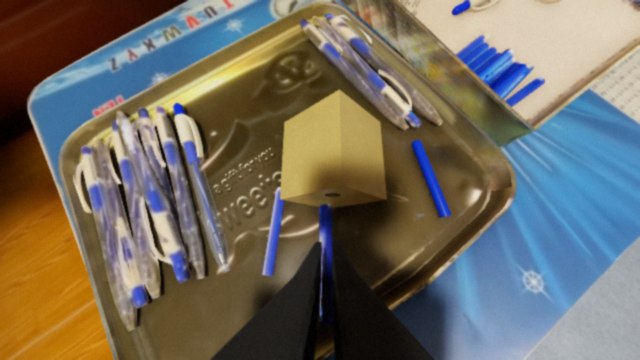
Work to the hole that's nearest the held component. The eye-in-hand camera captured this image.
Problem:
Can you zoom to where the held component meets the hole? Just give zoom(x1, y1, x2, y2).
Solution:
zoom(280, 150, 380, 250)
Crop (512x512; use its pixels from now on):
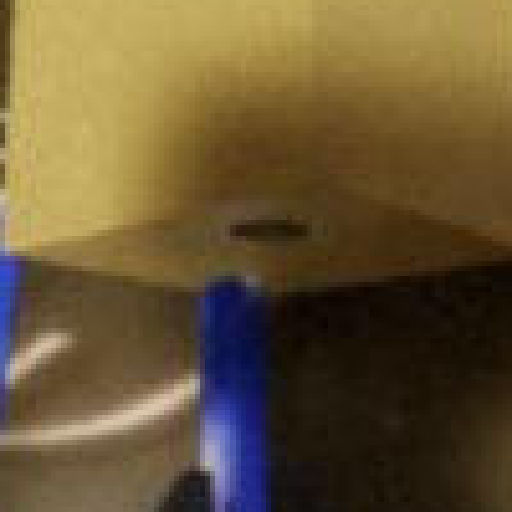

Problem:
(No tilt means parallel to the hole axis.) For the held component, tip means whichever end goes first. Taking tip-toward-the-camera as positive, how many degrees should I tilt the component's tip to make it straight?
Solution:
-9.0 degrees

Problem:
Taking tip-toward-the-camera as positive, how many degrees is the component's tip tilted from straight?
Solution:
9.0 degrees

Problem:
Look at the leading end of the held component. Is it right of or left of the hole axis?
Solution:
left

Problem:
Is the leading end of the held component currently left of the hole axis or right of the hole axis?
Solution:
left

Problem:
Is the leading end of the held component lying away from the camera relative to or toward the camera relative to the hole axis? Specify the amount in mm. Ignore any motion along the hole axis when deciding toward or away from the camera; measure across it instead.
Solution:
Can't tell exactly from this view: probably between 3.0 mm toward and 7.0 mm away. I'd look again from closer, or from another side.
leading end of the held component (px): [232, 276]
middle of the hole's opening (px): [270, 230]
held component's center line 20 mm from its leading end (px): [234, 477]
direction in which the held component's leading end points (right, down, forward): [0.00, -0.99, 0.14]
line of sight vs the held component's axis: 88.2°
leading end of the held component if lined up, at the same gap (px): [270, 269]
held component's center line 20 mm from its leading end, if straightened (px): [233, 479]
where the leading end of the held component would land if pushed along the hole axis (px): [232, 239]
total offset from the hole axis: 5.3 mm
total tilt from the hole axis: 9.0°
